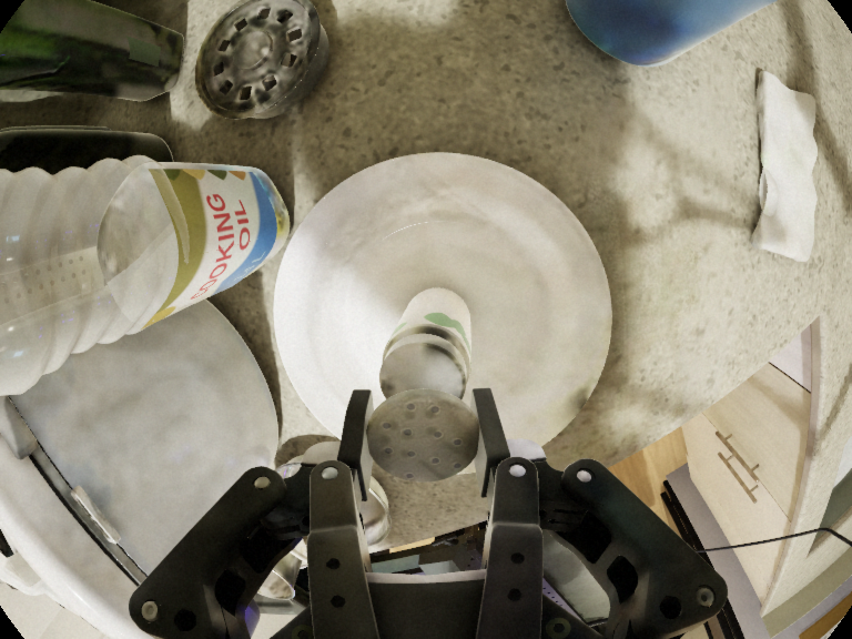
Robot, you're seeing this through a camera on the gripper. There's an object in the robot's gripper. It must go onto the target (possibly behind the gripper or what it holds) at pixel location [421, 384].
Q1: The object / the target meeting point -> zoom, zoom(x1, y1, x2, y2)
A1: zoom(290, 260, 530, 500)
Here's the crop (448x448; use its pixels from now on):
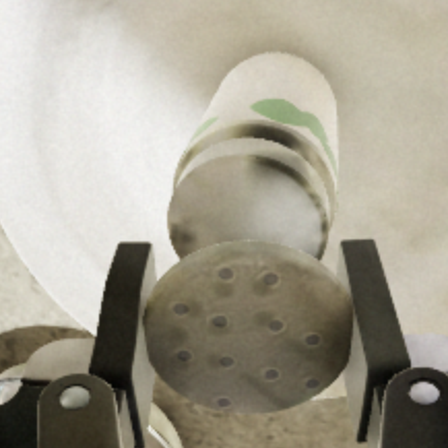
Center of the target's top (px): (246, 231)
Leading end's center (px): (249, 326)
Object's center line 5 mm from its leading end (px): (249, 343)
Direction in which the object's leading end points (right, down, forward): [-0.01, -0.34, 0.94]
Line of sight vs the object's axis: 39°
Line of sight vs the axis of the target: 30°
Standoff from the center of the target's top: 44.3 mm
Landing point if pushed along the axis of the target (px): (270, 216)

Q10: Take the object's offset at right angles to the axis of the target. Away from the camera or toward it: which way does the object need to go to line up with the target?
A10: away

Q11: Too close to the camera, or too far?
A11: Too close.

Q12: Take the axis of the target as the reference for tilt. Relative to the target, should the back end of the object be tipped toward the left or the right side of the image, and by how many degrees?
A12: Toward the left side, 7 degrees

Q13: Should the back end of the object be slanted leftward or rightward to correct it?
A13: It should be slanted leftward.

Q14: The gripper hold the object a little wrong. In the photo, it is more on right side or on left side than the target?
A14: Right side

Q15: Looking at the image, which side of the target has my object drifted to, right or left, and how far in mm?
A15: Right, 5.0 mm
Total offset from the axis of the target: 7.6 mm
